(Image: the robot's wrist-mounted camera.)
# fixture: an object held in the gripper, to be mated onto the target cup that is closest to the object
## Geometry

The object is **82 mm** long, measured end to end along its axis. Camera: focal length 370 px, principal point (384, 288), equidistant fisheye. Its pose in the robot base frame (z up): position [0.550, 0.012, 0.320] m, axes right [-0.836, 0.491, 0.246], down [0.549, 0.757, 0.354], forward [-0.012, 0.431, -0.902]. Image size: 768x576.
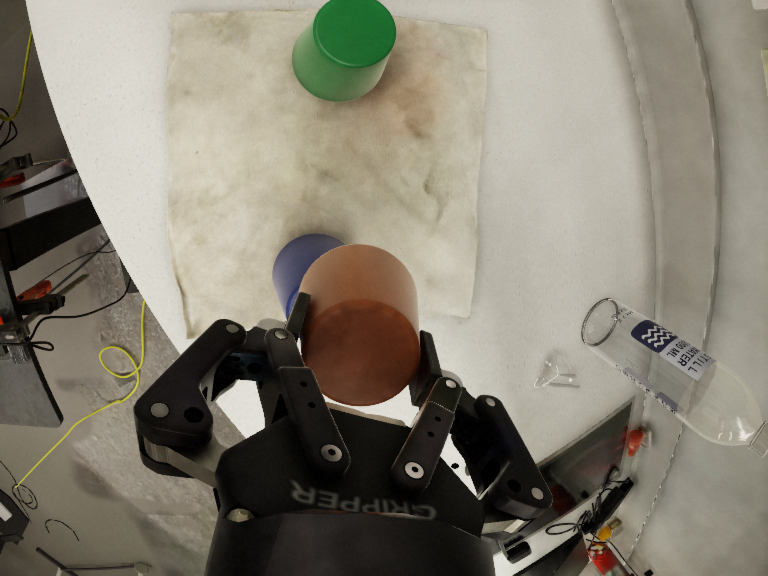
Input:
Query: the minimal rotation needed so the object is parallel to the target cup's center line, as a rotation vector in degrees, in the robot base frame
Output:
[-10, -5, 0]
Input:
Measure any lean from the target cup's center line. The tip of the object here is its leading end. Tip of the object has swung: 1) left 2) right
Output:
2
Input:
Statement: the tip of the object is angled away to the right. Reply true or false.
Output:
true
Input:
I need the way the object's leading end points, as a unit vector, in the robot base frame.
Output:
[-0.08, 0.18, -0.98]
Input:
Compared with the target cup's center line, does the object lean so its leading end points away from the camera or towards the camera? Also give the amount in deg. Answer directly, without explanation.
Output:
Away, 8°
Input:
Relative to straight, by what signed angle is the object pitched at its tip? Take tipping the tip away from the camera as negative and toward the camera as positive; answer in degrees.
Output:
-8°
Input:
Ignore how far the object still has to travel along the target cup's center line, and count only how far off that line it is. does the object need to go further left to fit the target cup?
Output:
yes
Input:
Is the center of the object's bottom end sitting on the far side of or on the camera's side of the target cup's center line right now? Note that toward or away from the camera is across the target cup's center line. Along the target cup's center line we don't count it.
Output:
Camera's side
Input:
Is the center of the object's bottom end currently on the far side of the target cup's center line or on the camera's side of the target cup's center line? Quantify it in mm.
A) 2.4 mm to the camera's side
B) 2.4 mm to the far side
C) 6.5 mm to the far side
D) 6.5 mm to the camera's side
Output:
D
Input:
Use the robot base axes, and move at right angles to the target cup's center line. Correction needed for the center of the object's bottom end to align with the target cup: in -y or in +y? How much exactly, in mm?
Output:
-y, 0.1 mm
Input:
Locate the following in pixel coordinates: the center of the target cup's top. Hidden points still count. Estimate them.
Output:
(324, 313)
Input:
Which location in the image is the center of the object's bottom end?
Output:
(357, 303)
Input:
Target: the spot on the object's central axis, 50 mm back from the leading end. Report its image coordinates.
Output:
(359, 331)
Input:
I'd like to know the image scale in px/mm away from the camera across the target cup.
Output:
1.3
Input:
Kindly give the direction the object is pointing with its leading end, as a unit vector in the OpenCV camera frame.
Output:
[-0.09, -0.26, 0.96]
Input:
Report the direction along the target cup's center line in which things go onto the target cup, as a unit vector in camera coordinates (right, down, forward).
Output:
[-0.25, -0.35, 0.90]
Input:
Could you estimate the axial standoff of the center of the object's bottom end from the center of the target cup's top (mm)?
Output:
15.9 mm
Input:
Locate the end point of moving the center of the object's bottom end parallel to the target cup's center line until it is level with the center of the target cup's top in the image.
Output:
(353, 294)
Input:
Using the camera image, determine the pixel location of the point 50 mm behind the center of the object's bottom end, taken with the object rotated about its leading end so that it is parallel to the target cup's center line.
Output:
(375, 339)
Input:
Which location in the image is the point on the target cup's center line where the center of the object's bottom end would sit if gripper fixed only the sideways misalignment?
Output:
(326, 323)
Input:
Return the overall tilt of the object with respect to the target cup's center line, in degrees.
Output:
11°
